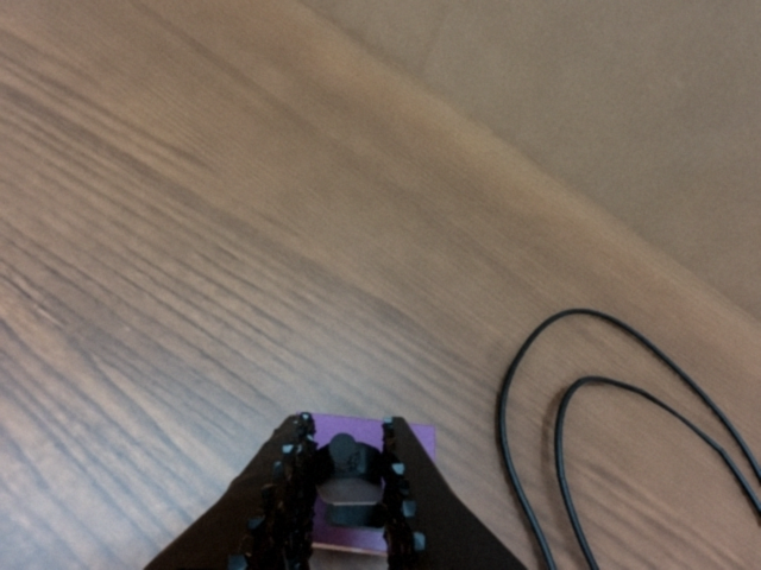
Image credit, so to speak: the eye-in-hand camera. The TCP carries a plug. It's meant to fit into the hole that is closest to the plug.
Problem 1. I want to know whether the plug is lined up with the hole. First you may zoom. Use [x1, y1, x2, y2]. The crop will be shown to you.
[290, 410, 450, 570]
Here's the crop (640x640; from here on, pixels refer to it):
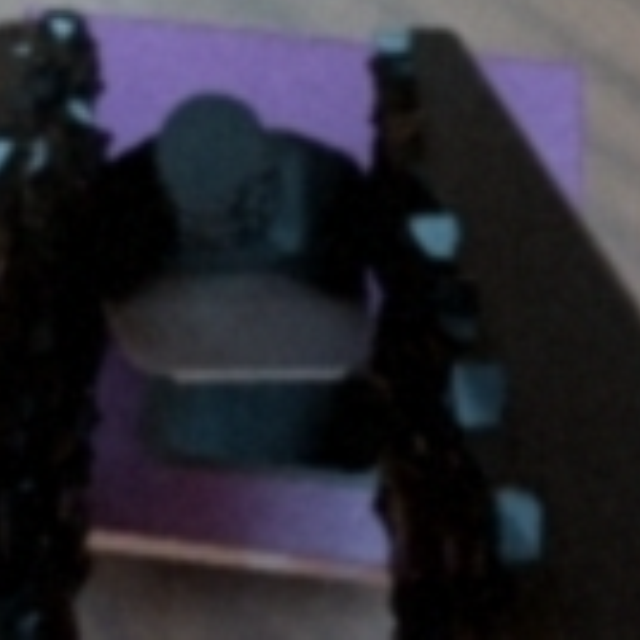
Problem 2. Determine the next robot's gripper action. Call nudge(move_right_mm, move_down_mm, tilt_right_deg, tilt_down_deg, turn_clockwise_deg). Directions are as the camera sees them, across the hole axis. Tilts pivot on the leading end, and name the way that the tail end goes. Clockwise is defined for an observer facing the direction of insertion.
nudge(1.0, 1.4, 1, 3, 7)
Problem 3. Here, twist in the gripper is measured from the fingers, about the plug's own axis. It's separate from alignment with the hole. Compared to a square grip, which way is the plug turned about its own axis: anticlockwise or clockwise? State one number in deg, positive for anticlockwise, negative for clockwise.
-2
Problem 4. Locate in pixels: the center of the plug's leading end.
(260, 343)
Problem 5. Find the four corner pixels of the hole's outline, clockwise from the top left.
(179, 307), (398, 332), (386, 478), (156, 450)
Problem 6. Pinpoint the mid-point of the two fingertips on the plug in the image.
(234, 110)
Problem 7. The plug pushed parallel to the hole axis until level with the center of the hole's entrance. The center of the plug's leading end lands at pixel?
(267, 368)
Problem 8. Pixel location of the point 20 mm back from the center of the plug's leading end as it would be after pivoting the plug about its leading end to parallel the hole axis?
(246, 290)
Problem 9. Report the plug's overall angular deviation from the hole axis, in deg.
4
